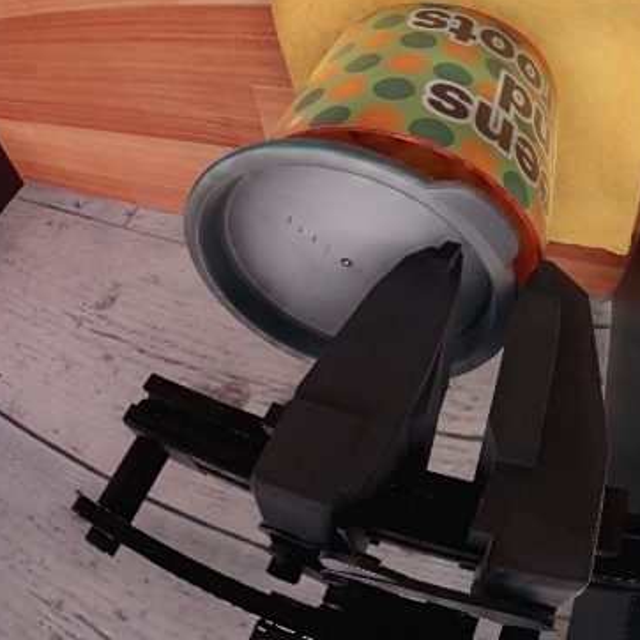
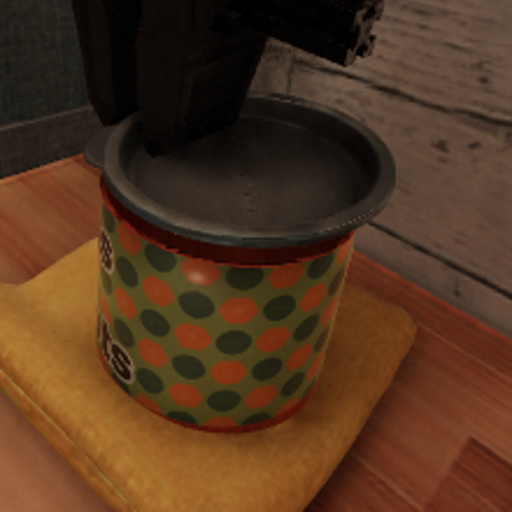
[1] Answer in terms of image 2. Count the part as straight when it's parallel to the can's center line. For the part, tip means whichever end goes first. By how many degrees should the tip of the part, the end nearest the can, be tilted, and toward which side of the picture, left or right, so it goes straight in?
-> 4.1° to the left
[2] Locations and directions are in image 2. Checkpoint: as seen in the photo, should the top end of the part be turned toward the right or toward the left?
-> right
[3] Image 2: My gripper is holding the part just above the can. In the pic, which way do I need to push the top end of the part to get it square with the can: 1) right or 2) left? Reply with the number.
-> 1
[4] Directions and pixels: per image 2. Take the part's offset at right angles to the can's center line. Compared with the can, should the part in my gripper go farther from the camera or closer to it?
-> It should go farther from the camera.
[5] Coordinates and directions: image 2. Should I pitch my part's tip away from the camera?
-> No.
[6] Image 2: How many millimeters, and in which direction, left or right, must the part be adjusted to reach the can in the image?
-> 3 mm, left
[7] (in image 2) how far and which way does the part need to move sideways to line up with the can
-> 3 mm left
